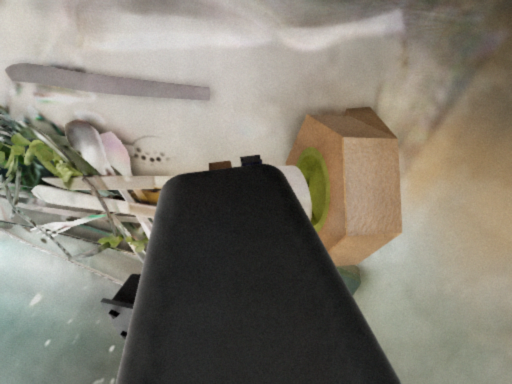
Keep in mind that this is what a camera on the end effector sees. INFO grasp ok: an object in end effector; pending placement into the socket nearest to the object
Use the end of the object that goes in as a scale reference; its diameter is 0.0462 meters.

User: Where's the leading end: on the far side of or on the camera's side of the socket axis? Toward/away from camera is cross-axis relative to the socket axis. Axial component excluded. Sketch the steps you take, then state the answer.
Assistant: Leading end at (298, 196), socket at (308, 190)
Gap along the axis ≈ 9.1 mm
Pushed straight in, it lands at (310, 196)
Its miss has a component of 1.9 px towards the camera
Scale that way ≈ 0.6 px/mm
Offset = 1.9 / 0.6 = 3.2 mm
Answer: camera's side
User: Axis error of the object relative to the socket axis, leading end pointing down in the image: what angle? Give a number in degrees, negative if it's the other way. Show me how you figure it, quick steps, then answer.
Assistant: Leading end at (298, 196)
10 mm back along its center line: (285, 199)
If it were straight, that would be at (285, 196)
The difference has a component of 2.6 px down in the image
At about 1.46 px/mm, that's 2.6 / 1.46 = 1.8 mm
Its back end leans asin(1.8 / 10) = 10° that way, so its leading end points up in the image
Answer: -10
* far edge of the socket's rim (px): (295, 191)
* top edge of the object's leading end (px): (292, 165)
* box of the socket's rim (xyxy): [295, 154, 325, 226]
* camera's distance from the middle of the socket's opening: 21.1 cm
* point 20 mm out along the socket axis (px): (282, 191)
